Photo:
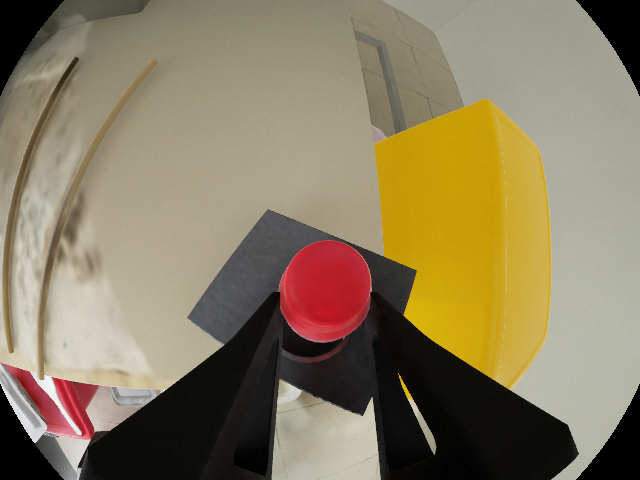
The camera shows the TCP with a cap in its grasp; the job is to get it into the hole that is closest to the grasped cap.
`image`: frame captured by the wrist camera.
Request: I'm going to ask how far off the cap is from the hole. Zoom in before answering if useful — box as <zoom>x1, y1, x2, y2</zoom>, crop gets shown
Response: <zoom>230, 220, 430, 420</zoom>
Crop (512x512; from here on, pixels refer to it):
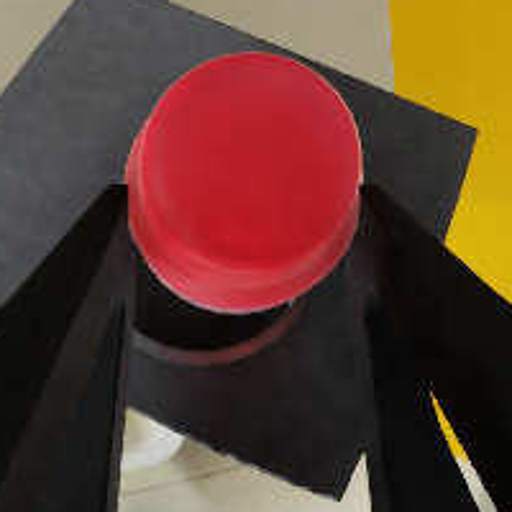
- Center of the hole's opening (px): [202, 243]
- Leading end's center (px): [238, 207]
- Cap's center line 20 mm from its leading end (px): [245, 175]
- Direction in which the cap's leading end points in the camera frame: [-0.03, 0.45, 0.89]
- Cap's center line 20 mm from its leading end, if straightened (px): [245, 156]
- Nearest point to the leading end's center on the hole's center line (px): [202, 236]
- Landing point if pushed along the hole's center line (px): [237, 215]

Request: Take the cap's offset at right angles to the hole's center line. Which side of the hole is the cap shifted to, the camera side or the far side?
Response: The far side, 5.3 mm.

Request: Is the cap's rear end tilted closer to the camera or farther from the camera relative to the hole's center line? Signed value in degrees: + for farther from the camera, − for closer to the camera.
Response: -8

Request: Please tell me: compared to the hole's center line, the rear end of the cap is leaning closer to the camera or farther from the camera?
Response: Closer
